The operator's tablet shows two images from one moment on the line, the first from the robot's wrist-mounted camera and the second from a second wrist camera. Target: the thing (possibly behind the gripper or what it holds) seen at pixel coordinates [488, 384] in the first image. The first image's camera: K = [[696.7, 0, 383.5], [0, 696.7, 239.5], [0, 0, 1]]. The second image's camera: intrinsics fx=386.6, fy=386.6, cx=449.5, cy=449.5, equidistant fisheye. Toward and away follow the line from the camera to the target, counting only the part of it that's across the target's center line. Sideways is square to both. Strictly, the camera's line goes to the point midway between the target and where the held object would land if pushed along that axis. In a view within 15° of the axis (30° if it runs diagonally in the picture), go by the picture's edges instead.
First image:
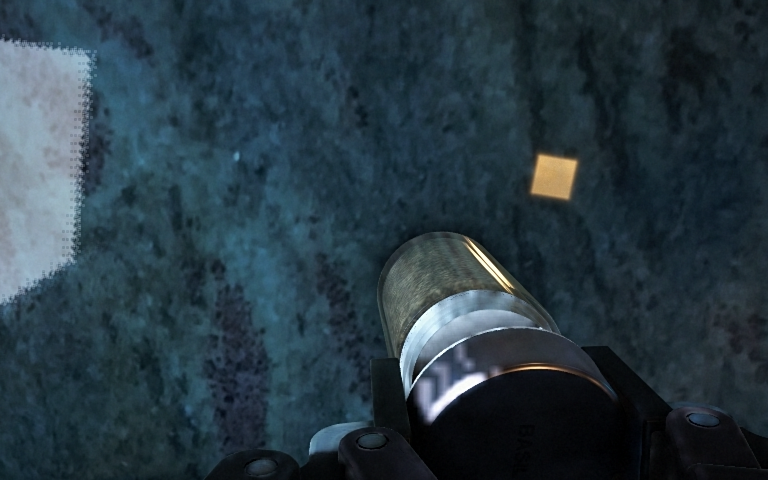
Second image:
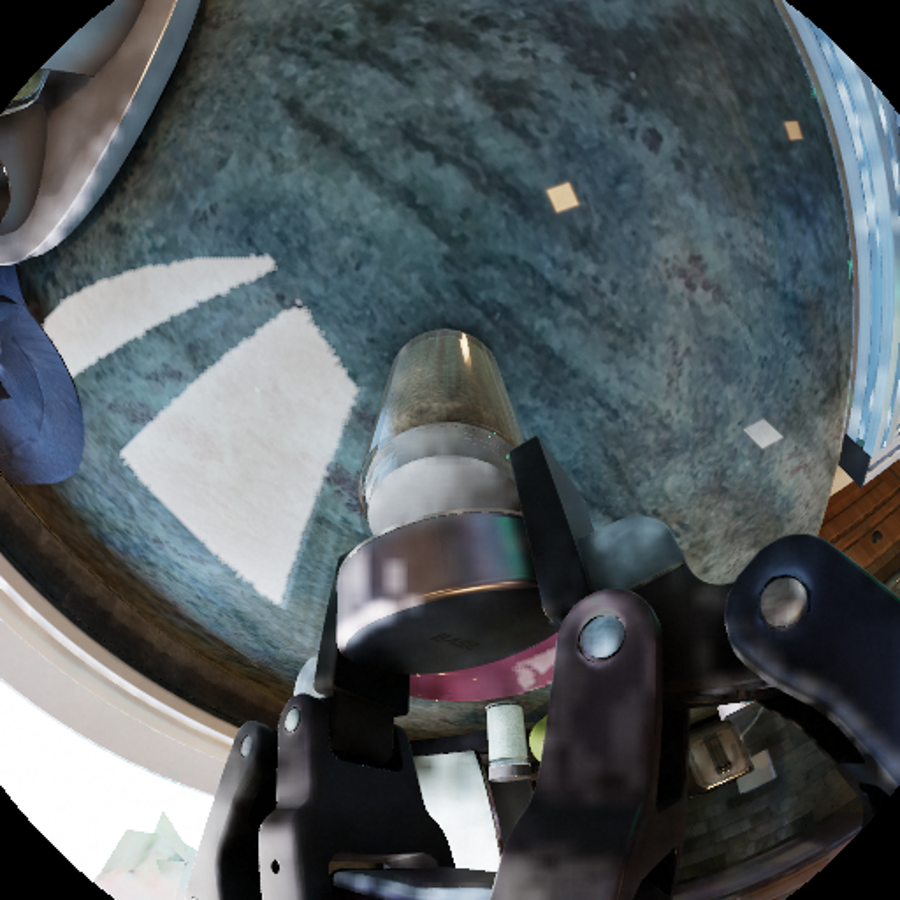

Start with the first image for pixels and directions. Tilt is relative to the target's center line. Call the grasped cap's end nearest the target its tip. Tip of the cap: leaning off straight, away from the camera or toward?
Toward
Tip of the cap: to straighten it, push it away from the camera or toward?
Away
